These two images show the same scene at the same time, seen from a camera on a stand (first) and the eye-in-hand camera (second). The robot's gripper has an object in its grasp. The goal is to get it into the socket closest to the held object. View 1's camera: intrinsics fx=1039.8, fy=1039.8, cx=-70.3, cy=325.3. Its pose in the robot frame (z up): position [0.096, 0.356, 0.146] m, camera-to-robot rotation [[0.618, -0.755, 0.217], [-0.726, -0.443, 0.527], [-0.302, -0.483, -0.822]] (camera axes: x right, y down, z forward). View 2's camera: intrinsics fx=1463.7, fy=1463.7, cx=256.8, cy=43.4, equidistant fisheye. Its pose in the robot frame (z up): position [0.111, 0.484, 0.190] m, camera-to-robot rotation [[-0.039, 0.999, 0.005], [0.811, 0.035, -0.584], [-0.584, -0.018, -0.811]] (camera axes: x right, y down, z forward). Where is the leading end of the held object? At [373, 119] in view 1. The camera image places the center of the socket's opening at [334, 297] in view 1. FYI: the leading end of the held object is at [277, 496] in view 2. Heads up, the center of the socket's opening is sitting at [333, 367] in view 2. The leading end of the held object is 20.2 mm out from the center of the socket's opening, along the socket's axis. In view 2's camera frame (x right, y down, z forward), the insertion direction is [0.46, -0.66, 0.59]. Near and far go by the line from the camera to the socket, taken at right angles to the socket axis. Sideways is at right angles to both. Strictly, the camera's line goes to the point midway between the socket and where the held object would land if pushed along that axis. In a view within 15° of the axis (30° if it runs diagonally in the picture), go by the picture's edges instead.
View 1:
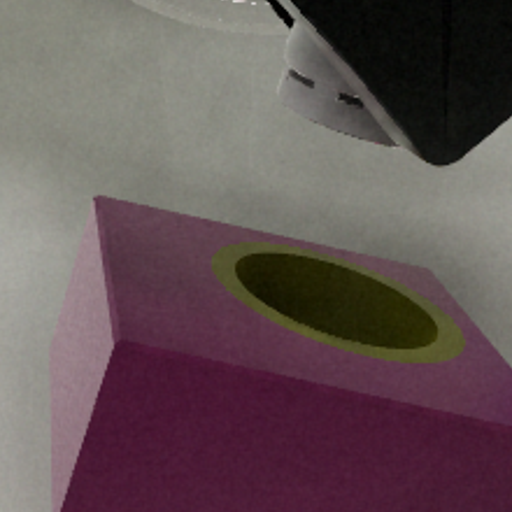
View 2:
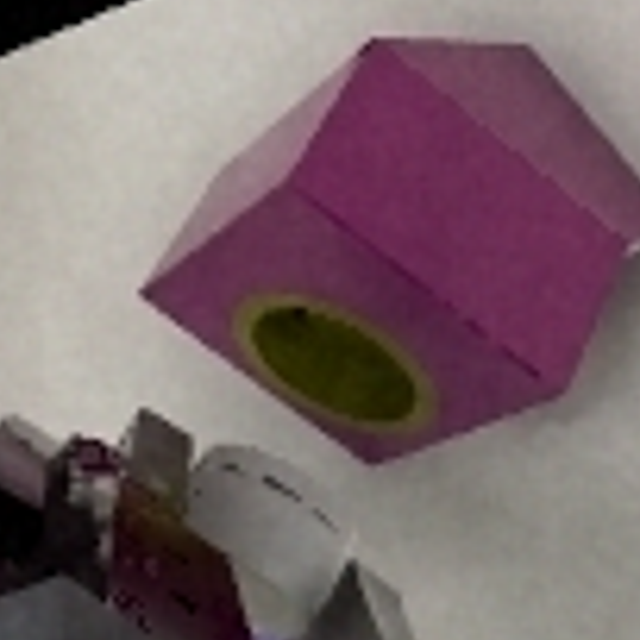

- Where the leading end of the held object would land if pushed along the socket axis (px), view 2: [350, 364]
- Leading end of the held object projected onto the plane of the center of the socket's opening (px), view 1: [304, 287]
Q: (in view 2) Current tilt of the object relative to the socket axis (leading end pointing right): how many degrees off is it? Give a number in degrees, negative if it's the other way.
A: 0.8
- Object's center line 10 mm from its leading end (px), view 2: [237, 564]
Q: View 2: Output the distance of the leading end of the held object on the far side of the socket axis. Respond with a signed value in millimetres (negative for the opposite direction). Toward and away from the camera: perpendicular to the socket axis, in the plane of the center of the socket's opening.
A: -3
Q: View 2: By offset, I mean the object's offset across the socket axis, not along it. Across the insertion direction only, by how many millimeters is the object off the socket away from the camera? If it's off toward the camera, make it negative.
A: -3 mm
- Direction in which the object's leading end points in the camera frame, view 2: [0.46, -0.64, 0.61]
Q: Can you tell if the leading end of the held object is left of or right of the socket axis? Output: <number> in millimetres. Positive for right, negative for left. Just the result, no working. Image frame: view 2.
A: 2
